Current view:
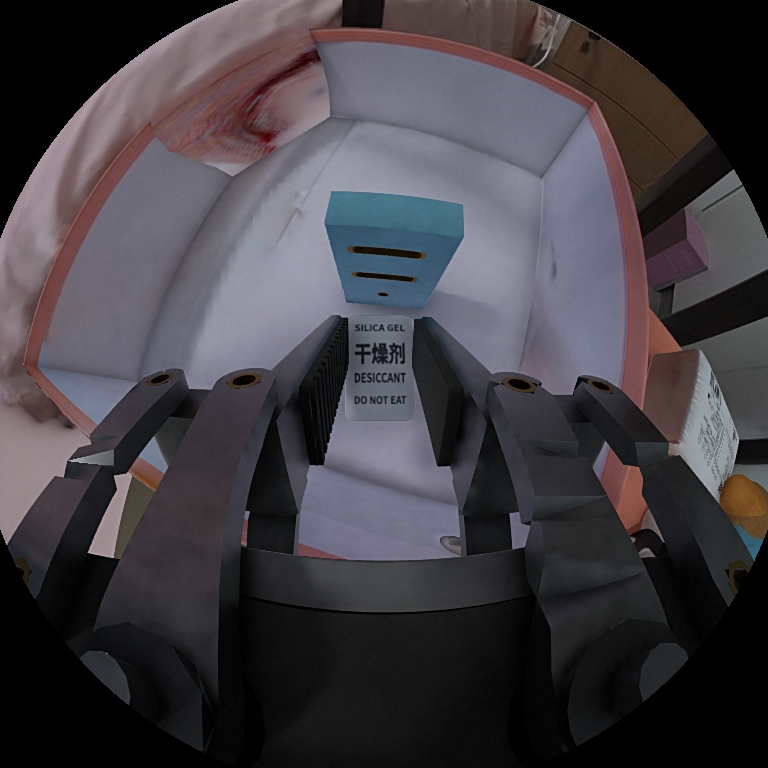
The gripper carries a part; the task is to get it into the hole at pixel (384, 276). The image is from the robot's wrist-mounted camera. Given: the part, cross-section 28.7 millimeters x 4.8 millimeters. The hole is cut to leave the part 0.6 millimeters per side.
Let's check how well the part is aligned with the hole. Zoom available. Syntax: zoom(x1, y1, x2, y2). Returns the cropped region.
zoom(260, 250, 530, 520)
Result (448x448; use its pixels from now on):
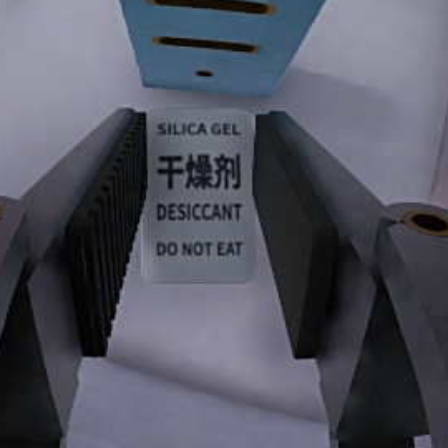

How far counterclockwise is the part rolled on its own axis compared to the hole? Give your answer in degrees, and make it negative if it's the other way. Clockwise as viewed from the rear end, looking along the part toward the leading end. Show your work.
Across its leading end, its midline runs from (148, 108) to (249, 108)
Matched to the hole, that would run from (148, 108) to (249, 108)
So it's rolled about 0°
Final answer: 0

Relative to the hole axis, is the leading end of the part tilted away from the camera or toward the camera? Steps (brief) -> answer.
If it were straight, the part would be seen about 73° from end-on
It's seen about 69° from end-on
Its rear end leans 73 - 69 = 4° toward the camera, so its leading end points away from the camera
Final answer: Away

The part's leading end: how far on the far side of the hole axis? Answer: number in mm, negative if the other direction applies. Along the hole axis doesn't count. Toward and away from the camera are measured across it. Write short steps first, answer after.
Leading end at (198, 108), hole at (206, 44)
Gap along the axis ≈ 26.0 mm
Pushed straight in, it lands at (207, 19)
Its miss has a component of 24.4 px toward the camera
Scale that way ≈ 1.46 px/mm
Offset = 24.4 / 1.46 = 16.7 mm
Final answer: -16.7

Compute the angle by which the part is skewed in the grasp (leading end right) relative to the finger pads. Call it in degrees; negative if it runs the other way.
-1

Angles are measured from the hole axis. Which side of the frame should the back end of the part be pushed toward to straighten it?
Left

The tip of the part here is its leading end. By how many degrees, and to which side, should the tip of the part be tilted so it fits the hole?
5° to the right

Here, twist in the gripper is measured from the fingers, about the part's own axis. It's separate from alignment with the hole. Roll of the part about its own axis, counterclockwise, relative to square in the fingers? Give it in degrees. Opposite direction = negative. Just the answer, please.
-1
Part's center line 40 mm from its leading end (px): (199, 263)
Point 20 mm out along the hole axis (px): (200, 105)
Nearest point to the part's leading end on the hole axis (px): (199, 124)
